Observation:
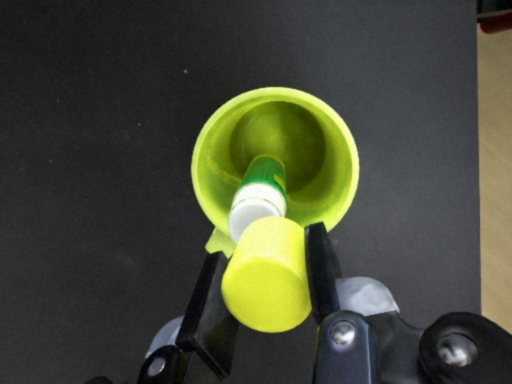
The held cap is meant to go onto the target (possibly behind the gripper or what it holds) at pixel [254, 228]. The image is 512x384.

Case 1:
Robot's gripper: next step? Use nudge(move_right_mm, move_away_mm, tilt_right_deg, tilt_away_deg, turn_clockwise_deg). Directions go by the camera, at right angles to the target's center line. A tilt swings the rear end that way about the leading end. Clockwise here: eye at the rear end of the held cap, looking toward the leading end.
nudge(-10.4, -2.2, 5, -1, 0)
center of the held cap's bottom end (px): (275, 250)
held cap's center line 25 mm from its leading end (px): (267, 288)
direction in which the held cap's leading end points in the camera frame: [0.17, -0.31, 0.93]
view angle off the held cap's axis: 30°
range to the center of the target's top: 13.1 cm
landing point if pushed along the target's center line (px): (276, 235)
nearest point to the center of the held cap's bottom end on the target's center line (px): (251, 242)
